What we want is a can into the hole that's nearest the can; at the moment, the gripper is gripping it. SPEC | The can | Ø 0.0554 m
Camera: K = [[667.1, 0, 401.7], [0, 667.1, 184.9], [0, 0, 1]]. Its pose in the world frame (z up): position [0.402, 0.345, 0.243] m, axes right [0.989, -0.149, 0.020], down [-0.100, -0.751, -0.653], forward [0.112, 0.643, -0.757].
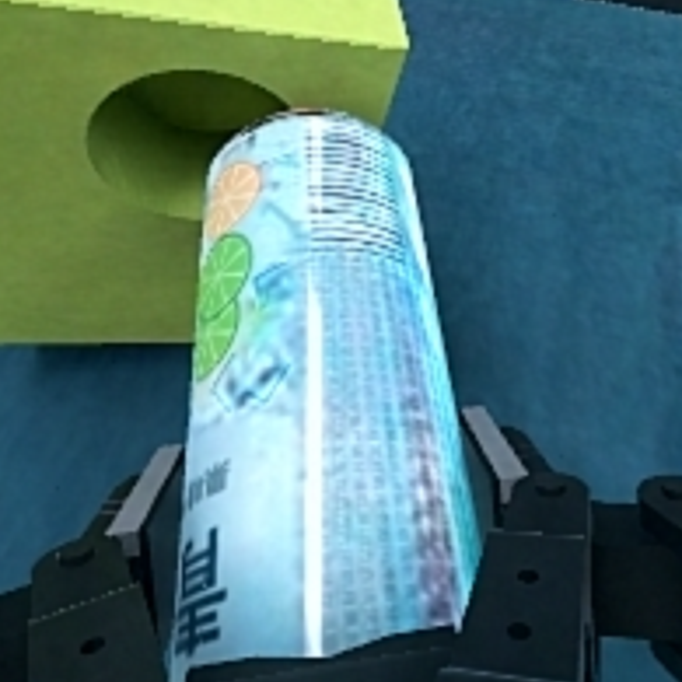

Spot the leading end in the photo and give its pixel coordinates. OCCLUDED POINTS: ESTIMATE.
[310, 172]
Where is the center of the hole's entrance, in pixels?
[201, 153]
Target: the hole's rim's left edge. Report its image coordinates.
[87, 153]
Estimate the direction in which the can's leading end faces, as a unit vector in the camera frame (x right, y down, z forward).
[-0.13, -0.76, 0.64]
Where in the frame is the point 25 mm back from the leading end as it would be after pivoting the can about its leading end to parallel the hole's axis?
[316, 245]
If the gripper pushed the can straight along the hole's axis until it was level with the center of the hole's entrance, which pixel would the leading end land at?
[309, 166]
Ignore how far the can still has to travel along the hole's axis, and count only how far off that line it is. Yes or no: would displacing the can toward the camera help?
Yes
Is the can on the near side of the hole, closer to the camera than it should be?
No
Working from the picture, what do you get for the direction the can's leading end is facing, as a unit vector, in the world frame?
[0.02, 1.00, 0.01]
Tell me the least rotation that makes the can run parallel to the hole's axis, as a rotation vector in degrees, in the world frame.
[0, 0, 1]
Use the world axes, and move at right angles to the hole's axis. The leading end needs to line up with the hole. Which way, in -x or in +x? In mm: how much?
28 mm -x
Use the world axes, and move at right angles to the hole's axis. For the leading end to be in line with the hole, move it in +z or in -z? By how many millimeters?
9 mm +z
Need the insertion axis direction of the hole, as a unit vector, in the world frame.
[0.00, 1.00, 0.00]
